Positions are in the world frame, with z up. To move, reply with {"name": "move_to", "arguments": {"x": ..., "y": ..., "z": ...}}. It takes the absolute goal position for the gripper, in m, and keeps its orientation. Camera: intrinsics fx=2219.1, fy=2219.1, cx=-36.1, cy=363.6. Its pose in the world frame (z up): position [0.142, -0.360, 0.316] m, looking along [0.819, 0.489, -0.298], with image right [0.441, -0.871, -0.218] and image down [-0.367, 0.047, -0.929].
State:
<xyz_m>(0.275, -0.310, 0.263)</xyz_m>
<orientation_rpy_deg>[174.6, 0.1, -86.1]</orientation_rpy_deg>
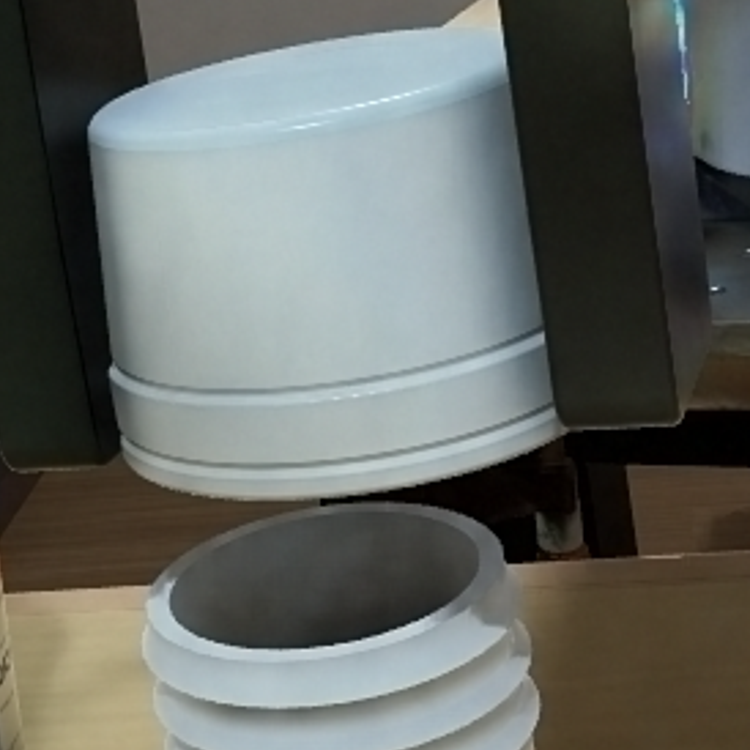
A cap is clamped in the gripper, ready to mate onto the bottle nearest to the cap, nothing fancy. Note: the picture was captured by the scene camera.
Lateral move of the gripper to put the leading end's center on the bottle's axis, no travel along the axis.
{"name": "move_to", "arguments": {"x": 0.274, "y": -0.305, "z": 0.263}}
